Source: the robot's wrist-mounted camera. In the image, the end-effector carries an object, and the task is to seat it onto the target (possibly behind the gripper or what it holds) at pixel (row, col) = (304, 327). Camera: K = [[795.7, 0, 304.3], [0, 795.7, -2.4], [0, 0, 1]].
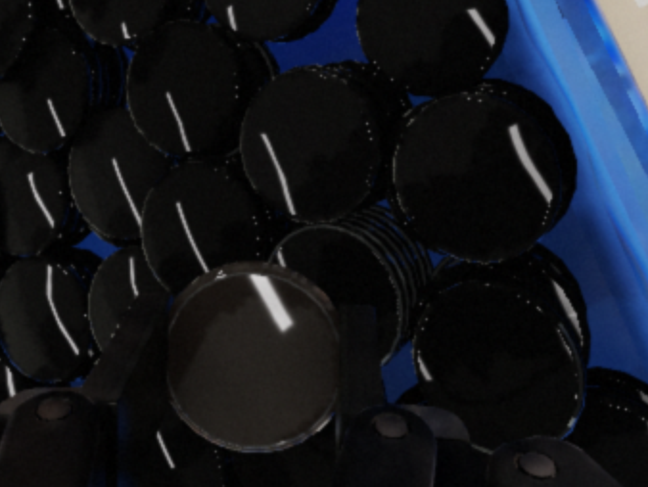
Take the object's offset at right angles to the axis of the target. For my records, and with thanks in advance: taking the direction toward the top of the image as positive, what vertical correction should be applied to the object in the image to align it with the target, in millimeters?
-2 mm
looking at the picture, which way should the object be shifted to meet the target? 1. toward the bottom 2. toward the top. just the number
1
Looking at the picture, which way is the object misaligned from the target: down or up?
Up
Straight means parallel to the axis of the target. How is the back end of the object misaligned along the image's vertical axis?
Tilted down
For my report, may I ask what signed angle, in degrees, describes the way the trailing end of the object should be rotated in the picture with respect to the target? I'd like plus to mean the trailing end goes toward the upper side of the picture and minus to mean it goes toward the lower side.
+5°
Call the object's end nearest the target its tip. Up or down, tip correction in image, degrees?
Down 5°
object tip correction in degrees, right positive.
21
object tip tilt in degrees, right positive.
-21
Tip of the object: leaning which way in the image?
Left
